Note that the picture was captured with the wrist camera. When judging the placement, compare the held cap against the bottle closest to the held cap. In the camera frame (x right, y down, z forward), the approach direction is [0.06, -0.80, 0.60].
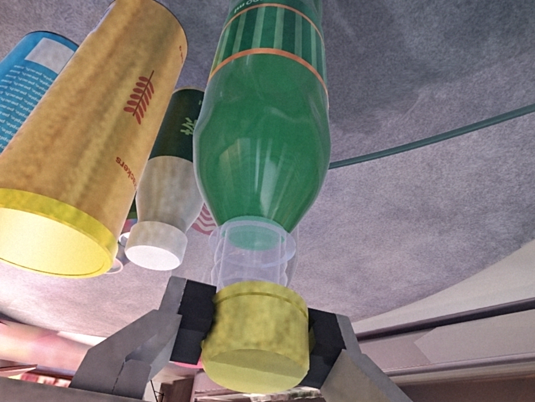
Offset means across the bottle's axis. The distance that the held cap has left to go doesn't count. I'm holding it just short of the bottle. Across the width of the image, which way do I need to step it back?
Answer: To the left.
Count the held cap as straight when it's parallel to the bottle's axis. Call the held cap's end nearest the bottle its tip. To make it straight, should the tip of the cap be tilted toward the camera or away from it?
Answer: The tip should be tilted 14° toward the camera.
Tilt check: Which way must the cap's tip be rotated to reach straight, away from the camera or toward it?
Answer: The tip must be rotated 14° toward the camera.
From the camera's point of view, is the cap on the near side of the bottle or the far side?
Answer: The near side.
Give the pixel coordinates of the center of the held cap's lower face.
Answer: (258, 311)
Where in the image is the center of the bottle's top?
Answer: (247, 291)
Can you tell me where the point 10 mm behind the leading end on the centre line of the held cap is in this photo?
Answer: (256, 341)
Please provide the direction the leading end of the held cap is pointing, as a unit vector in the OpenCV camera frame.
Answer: [0.05, -0.64, 0.77]
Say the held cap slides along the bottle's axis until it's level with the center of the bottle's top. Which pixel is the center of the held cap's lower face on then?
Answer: (260, 284)
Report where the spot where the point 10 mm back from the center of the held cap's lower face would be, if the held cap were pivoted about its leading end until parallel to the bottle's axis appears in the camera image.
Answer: (256, 344)
